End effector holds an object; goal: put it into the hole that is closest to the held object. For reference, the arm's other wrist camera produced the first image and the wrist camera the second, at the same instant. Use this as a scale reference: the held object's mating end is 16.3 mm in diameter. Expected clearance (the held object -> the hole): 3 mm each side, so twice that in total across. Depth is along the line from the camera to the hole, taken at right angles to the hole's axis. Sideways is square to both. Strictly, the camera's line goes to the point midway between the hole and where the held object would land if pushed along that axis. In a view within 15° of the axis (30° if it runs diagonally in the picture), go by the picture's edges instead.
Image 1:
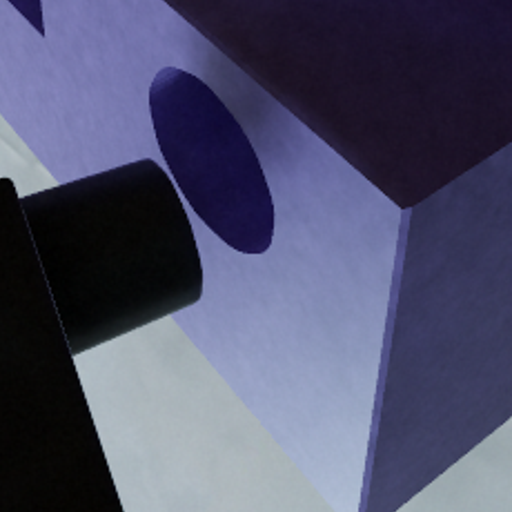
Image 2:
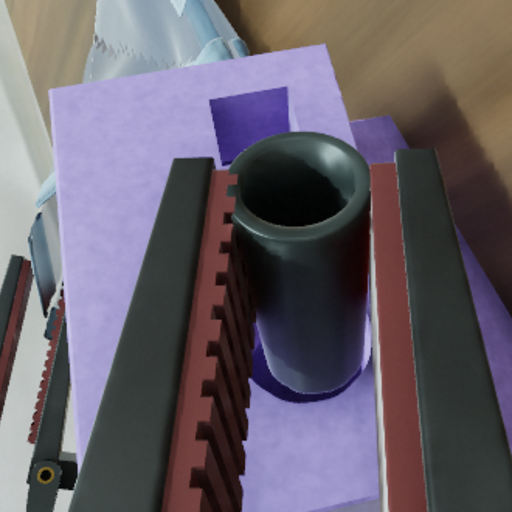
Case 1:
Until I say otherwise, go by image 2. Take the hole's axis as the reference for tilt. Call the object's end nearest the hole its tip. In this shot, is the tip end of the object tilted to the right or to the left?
It's tilted to the right.
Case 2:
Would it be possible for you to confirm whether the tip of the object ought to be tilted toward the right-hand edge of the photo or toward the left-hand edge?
It ought to be tilted toward the left-hand edge.
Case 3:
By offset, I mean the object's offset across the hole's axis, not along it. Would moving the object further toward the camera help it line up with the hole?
No
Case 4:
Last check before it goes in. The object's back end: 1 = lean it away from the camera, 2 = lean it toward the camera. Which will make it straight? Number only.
2
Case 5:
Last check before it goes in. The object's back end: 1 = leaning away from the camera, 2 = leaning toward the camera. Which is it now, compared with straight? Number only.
1
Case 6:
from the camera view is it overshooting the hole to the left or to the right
to the right
